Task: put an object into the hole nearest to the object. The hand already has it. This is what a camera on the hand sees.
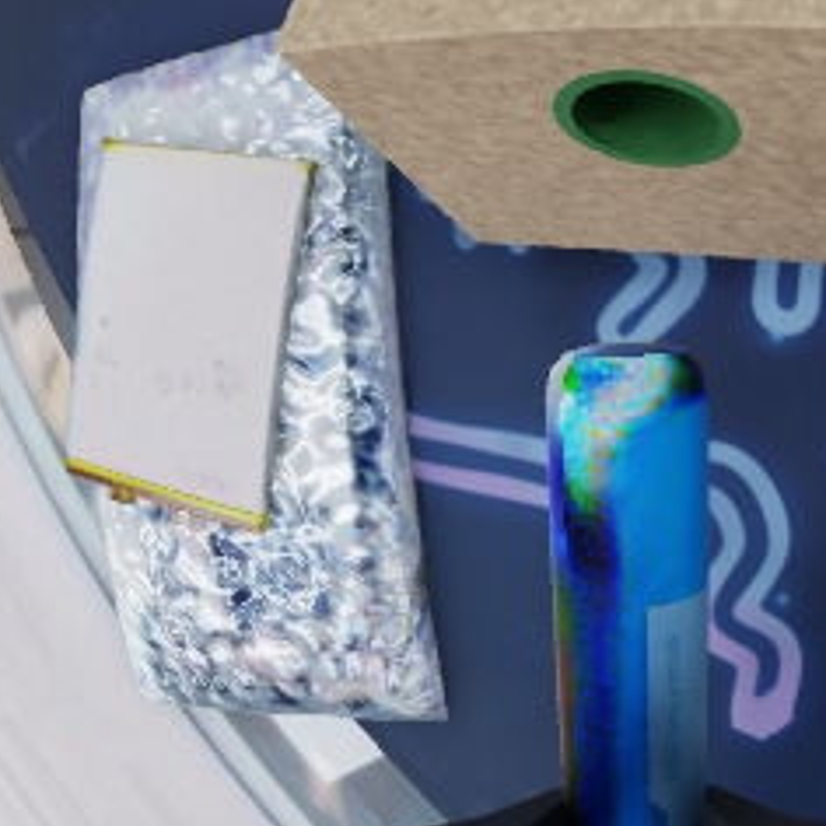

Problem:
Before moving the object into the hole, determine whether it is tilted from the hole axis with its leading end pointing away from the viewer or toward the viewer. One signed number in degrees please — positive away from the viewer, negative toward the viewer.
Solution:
-17
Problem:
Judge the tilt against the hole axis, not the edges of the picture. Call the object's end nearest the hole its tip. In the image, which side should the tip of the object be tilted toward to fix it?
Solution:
Right
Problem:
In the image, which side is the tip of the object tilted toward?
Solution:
Left
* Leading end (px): [626, 344]
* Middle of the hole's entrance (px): [646, 123]
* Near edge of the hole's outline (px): [652, 83]
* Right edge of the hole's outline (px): [721, 136]
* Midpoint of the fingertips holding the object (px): [636, 822]
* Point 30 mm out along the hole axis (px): [608, 343]
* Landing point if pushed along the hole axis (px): [662, 125]
